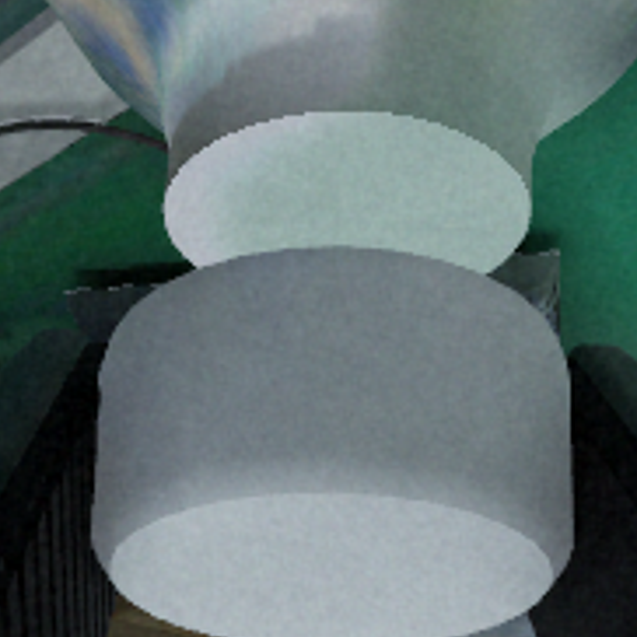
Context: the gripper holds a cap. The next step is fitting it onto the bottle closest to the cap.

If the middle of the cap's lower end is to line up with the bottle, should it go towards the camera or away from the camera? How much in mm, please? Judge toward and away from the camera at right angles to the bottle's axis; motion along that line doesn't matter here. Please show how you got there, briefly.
Leading end at (331, 378), bottle at (345, 223)
Gap along the axis ≈ 14.9 mm
Pushed straight on, it lands at (335, 209)
Its miss has a component of 13.2 px towards the camera
Scale that way ≈ 6.62 px/mm
Offset = 13.2 / 6.62 = 2.0 mm
Answer: Away, 2.0 mm
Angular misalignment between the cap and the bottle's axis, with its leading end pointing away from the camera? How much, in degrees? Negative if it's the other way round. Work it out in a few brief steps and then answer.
If it were straight, the cap would be seen about 65° from end-on
It's seen about 61° from end-on
Its rear end leans 65 - 61 = 4° towards the camera, so its leading end points away from the camera
Answer: +4
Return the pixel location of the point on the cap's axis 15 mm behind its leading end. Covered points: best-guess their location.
(329, 557)
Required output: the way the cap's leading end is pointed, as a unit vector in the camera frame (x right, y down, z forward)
[0.03, -0.93, 0.36]
